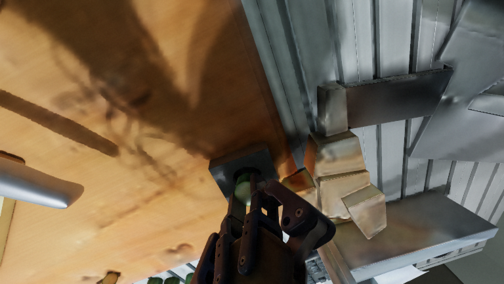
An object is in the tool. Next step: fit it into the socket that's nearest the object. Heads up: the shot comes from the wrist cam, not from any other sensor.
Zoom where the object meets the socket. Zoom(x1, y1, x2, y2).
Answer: zoom(190, 120, 290, 220)
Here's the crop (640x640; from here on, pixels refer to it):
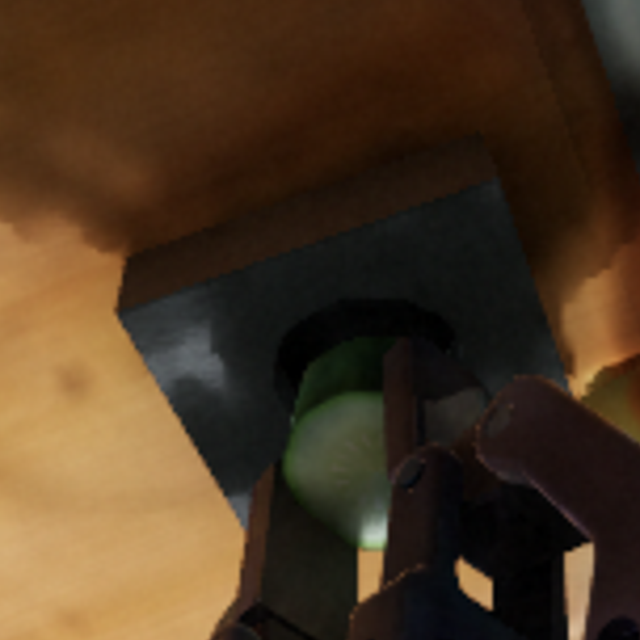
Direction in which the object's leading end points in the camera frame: [0.05, -0.30, 0.95]
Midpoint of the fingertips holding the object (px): (371, 430)
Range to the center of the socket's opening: 22.1 cm
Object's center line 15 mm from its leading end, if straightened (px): (389, 466)
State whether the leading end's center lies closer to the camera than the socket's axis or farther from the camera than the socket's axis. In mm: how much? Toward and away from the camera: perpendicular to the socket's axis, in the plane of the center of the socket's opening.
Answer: Farther, 5 mm
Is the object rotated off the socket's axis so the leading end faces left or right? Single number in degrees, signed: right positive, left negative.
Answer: 8.2
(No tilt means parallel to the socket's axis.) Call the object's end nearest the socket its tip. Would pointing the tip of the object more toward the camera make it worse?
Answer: No
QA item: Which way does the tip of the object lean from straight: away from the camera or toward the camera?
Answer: The tip leans 10.6° away from the camera.
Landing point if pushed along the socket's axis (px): (378, 391)
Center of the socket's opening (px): (368, 373)
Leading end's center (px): (381, 412)
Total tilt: 13.3 degrees
